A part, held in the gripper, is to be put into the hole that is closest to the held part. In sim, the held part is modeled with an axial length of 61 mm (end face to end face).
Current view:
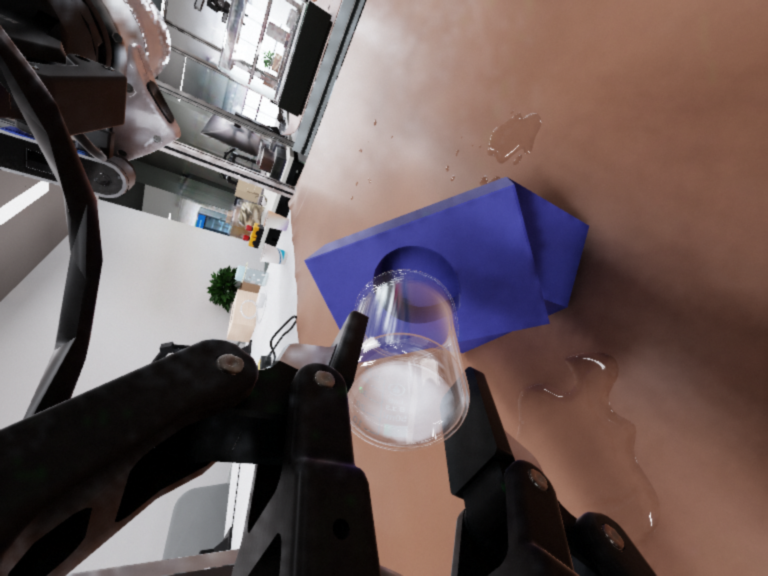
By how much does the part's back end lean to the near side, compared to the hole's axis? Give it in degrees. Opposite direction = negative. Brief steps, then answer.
Leading end at [407, 317]
50 mm back along its center line: [406, 388]
If it were straight, that would be at [384, 390]
The difference has a component of 7.4 px to the near side
At about 2.17 px/mm, that's 7.4 / 2.17 = 3.4 mm
Its back end leans asin(3.4 / 50) = 4° that way, so its leading end points to the far side
=> 4

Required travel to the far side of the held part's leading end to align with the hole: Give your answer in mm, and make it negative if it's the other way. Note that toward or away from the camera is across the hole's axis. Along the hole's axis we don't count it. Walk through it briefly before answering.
Leading end at [407, 317], hole at [417, 288]
Gap along the axis ≈ 33.5 mm
Pushed straight in, it lands at [416, 288]
Its miss has a component of 0.2 px to the near side
Scale that way ≈ 1.55 px/mm
Offset = 0.2 / 1.55 = 0.1 mm
=> 0.1

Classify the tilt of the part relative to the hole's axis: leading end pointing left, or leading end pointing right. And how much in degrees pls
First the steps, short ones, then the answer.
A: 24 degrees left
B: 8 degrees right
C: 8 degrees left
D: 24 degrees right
Leading end at [407, 317]
50 mm back along its center line: [406, 388]
If it were straight, that would be at [384, 390]
The difference has a component of 20.1 px right
At about 2.93 px/mm, that's 20.1 / 2.93 = 6.9 mm
Its back end leans asin(6.9 / 50) = 8° that way, so its leading end points left
=> C
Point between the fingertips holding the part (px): [406, 357]
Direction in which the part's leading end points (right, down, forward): [0.08, -0.40, 0.91]
